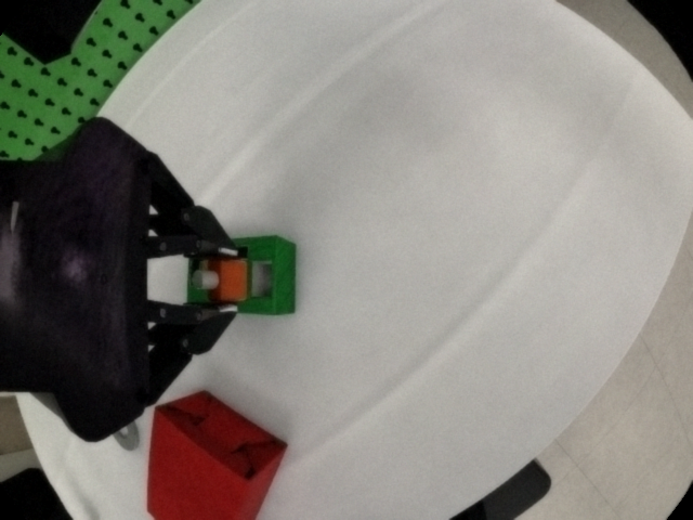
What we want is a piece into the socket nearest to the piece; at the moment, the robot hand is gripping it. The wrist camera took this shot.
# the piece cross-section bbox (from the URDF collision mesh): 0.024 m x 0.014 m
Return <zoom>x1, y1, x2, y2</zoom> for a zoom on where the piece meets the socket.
<zoom>170, 240, 300, 370</zoom>
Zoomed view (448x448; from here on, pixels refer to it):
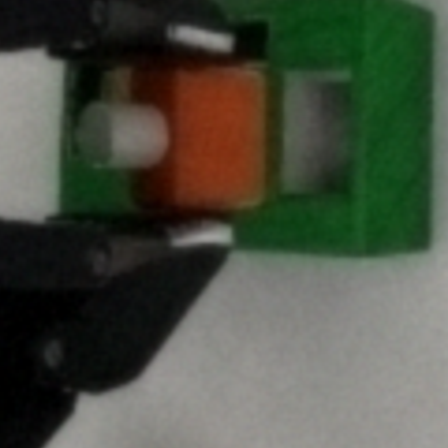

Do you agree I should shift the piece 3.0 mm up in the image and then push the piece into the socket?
No. Swing the piece's rear end 4° up in the image and 6° toward the camera, pivoting on its leading end. Then make that move, and slide it straight in.

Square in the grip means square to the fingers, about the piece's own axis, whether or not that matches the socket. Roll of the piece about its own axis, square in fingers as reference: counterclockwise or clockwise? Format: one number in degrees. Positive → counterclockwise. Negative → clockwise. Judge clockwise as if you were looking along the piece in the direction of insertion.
0

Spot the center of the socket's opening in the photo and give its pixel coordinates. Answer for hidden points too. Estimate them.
(314, 132)

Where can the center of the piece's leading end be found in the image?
(242, 138)

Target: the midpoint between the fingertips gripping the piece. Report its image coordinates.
(168, 136)

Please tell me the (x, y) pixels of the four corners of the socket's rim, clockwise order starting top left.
(283, 70), (350, 67), (347, 197), (279, 196)

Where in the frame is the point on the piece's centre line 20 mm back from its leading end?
(165, 136)

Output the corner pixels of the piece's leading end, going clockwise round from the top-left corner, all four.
(218, 76), (270, 74), (269, 202), (217, 199)

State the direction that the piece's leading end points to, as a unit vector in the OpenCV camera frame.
[0.34, 0.07, 0.94]

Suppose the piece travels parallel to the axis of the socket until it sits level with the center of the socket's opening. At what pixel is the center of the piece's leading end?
(314, 147)

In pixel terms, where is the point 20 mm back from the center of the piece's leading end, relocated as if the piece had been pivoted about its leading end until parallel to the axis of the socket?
(176, 129)

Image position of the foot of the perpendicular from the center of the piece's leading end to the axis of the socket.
(243, 121)
